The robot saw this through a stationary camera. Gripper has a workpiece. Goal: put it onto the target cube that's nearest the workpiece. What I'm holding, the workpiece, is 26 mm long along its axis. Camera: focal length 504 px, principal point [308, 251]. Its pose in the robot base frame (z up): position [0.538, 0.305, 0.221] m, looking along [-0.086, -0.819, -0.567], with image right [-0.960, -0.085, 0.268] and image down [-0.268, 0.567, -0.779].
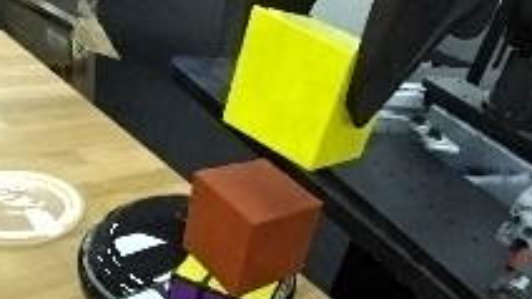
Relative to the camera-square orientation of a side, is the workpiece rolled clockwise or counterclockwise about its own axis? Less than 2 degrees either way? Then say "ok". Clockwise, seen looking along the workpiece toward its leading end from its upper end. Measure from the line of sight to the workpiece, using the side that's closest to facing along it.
clockwise
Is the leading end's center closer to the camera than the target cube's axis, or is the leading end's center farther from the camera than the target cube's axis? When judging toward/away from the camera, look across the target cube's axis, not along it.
closer
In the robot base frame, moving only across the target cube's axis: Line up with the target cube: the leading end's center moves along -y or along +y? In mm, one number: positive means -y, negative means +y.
5.2
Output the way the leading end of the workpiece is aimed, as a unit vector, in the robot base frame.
[0.06, 0.10, -0.99]
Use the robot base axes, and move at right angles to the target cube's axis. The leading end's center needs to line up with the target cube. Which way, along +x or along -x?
+x
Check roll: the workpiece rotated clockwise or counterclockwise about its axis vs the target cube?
counterclockwise
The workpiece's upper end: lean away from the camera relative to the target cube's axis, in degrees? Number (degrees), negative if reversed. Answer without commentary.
6
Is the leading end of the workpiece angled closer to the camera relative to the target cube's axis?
yes
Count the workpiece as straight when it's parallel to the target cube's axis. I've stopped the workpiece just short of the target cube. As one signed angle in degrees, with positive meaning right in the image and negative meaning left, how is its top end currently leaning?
4°
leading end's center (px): [293, 140]
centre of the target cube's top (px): [260, 187]
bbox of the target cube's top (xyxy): [192, 157, 325, 224]
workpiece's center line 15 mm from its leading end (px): [315, 80]
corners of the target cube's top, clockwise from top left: [192, 170], [265, 157], [325, 203], [254, 224]
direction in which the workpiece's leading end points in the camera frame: [-0.34, 0.81, 0.47]
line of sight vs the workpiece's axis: 73 degrees
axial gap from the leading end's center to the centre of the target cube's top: 17.9 mm
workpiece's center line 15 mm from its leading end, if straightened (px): [310, 80]
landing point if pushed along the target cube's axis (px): [276, 202]
